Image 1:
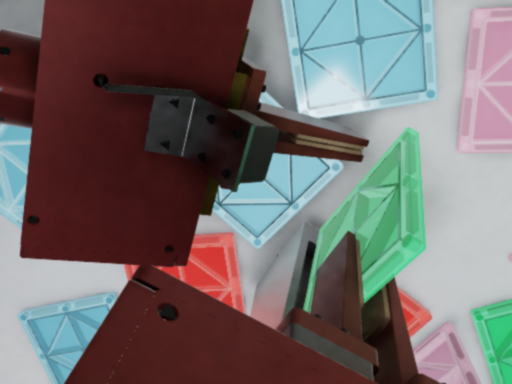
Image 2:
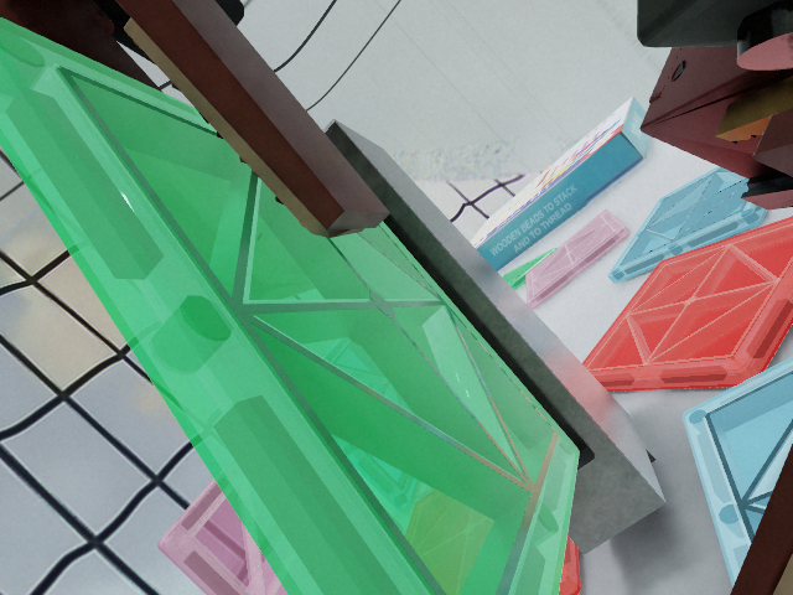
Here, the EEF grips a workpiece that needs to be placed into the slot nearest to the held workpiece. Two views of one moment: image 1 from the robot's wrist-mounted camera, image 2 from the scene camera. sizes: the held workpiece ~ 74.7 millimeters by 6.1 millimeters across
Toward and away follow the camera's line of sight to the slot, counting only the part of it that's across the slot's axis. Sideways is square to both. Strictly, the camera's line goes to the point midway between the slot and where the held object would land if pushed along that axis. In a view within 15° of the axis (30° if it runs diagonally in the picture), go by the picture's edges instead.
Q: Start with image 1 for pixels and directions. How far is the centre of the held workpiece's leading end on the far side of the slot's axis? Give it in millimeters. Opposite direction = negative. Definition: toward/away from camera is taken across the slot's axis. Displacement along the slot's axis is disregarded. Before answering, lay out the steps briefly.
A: Image 1: leading end at (314, 283), slot at (305, 292)
Image 2: leading end at (443, 312), slot at (464, 329)
Let g be the gap along the axis, d the offset away from image 1's camera, and s the offset to the right in image 1
s ≈ 0.3 mm
In image 1 it looks 5.7 mm out along the axis: 0.76 g + 0.65 d = 5.7
In image 2 it looks -5.2 mm across the axis (down is positive): 0.98 d - 0.19 s = -5.2
Solving: g = 12.0 mm, d = -5.2 mm
Answer: -5.2
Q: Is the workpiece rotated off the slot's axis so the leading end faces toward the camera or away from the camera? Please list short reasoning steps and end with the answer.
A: Leading end at (314, 283)
50 mm back along its center line: (377, 217)
If it were straight, that would be at (377, 212)
The difference has a component of 4.0 px toward the camera
At about 1.16 px/mm, that's 4.0 / 1.16 = 3.4 mm
Its rear end leans asin(3.4 / 50) = 4° that way, so its leading end points away from the camera
Answer: away
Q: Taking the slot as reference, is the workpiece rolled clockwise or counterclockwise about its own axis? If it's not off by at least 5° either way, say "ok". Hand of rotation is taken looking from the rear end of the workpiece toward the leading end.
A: ok
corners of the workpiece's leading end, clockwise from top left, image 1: (319, 229), (328, 235), (307, 352), (295, 346)
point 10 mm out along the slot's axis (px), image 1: (316, 280)
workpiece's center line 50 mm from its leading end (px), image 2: (322, 323)
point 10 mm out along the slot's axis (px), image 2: (454, 334)
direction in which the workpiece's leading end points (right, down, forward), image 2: [0.37, 0.00, 0.93]
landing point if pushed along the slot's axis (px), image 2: (455, 307)
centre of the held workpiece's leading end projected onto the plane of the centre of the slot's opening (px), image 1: (301, 297)
